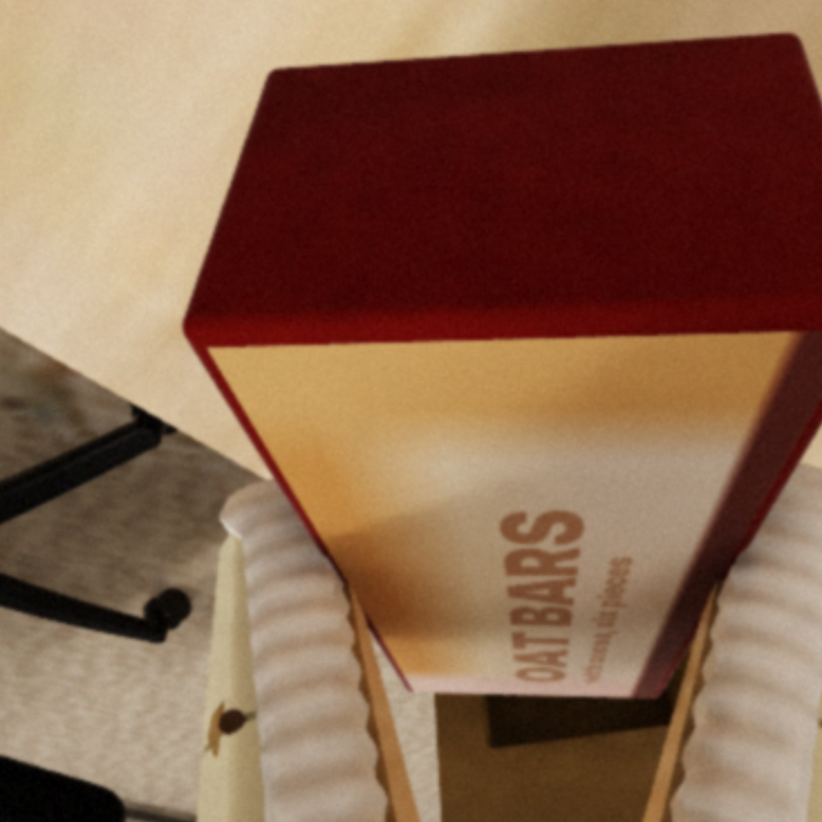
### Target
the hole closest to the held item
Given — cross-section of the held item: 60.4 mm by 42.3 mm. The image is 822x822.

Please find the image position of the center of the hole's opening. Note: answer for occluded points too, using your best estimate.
(584, 664)
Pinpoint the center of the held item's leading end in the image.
(531, 613)
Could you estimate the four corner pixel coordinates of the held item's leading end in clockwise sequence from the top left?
(420, 539), (647, 540), (660, 700), (405, 693)
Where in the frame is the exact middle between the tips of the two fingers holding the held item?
(528, 504)
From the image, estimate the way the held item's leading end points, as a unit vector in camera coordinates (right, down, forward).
[0.09, 0.47, 0.88]
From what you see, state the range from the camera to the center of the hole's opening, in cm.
20.0 cm
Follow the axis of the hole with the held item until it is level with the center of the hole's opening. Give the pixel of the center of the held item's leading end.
(536, 678)
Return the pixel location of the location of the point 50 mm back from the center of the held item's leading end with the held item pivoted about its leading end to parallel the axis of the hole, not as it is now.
(520, 467)
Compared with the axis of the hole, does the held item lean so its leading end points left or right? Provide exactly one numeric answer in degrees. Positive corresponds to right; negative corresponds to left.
-2
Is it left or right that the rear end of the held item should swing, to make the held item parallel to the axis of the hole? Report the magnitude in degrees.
Left, 2°
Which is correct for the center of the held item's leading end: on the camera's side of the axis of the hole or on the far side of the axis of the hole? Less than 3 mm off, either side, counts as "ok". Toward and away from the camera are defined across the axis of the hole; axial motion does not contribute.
Camera's side
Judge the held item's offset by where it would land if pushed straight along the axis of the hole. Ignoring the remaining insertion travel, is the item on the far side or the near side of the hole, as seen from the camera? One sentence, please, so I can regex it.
It is on the near side.
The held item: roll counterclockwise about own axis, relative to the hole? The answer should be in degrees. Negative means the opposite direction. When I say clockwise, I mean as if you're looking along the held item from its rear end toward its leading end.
-9
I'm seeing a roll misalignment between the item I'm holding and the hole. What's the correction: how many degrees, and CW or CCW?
9° CCW
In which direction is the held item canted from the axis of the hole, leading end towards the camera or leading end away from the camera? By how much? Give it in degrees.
Away, 13°
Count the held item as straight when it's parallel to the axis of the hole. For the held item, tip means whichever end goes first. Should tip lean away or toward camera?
toward
